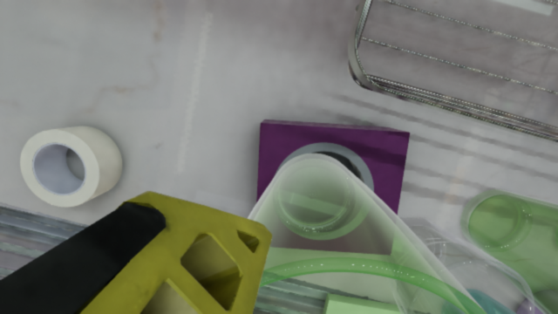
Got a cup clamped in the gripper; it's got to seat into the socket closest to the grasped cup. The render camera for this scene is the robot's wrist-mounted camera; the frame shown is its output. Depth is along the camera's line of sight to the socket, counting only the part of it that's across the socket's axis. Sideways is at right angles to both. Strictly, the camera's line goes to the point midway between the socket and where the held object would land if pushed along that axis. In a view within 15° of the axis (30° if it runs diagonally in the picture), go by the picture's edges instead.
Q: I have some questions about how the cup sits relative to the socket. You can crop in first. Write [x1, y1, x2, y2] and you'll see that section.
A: [160, 24, 450, 314]
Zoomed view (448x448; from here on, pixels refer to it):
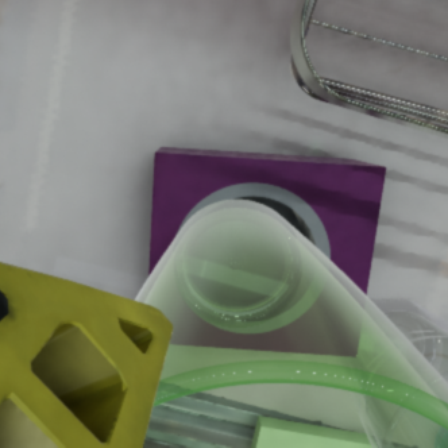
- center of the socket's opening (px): (250, 260)
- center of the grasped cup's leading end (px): (235, 260)
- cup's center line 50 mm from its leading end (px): (241, 312)
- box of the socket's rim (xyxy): [185, 196, 316, 321]
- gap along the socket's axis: 14.8 mm
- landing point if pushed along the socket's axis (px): (232, 250)
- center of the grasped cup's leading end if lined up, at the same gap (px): (254, 271)
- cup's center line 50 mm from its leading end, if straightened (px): (249, 305)
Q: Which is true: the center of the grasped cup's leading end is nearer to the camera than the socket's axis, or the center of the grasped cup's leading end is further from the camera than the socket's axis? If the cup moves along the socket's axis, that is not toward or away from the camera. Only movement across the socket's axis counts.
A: nearer
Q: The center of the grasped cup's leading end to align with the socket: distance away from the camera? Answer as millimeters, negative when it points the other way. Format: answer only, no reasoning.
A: 8.2
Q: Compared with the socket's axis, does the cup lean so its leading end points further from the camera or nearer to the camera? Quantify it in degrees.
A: nearer, 2°
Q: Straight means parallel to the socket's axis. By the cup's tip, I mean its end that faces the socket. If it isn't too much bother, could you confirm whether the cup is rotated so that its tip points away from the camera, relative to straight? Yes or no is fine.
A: No
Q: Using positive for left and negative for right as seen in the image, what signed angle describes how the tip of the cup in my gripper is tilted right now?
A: -4°
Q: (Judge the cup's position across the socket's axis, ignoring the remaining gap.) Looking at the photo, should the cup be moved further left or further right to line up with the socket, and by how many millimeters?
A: Further right, 6.7 mm
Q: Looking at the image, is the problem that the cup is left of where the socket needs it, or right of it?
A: It's left of it.
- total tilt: 5°
